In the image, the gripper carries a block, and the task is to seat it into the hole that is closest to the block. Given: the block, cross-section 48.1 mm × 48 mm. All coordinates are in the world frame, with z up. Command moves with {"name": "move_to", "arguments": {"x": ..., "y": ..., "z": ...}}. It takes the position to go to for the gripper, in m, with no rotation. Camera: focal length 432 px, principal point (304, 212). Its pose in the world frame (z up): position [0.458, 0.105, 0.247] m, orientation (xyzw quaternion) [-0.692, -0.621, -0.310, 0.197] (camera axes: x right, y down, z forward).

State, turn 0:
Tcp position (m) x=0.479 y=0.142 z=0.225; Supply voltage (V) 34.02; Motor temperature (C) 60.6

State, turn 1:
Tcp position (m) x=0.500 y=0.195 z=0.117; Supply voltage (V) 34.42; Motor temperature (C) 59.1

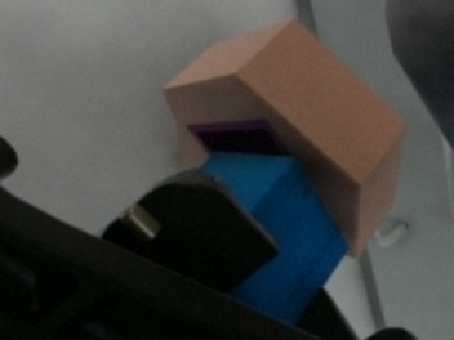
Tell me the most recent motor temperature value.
59.1 C
